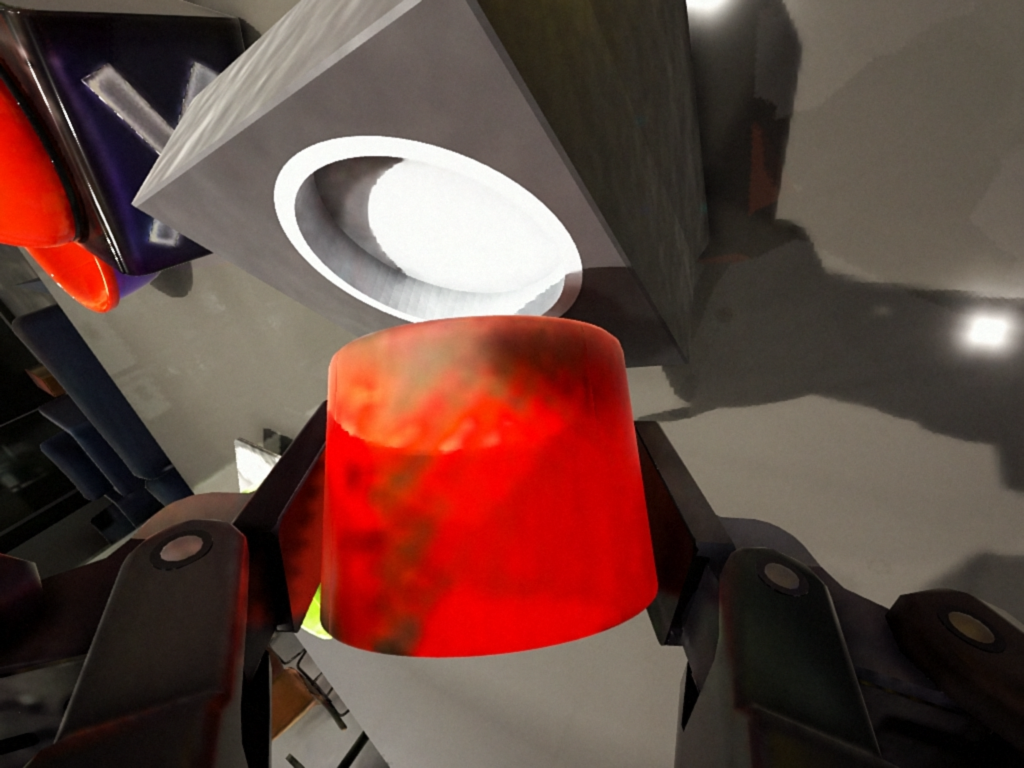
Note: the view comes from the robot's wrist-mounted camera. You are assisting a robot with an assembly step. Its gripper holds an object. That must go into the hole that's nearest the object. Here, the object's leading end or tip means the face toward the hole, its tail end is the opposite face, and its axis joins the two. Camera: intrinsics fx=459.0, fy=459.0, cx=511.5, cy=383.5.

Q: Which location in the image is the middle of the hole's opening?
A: (433, 264)

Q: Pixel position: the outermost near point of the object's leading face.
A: (511, 309)

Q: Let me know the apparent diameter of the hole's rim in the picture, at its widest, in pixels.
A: 282

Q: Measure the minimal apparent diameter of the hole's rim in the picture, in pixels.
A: 151

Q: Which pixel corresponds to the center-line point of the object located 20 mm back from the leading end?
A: (485, 459)

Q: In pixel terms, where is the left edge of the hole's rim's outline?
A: (296, 223)

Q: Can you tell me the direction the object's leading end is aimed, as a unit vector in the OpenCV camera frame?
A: [-0.08, -0.98, 0.16]

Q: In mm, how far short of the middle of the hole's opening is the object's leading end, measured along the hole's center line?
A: 19.6 mm

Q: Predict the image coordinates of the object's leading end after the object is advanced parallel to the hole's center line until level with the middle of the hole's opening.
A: (498, 269)

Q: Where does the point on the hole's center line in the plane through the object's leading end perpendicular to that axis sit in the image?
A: (409, 346)

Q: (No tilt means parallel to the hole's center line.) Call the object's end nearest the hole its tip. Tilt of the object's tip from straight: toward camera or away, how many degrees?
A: Toward, 7°

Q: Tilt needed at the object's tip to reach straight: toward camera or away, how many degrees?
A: Away, 7°

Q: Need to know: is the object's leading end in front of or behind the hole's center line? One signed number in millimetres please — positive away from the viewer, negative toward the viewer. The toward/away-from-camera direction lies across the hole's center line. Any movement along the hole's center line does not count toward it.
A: -4.9

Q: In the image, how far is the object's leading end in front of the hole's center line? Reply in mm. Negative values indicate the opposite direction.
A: 4.9

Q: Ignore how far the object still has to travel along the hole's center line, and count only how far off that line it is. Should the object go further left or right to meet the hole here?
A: left

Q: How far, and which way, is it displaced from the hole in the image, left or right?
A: 13.4 mm right
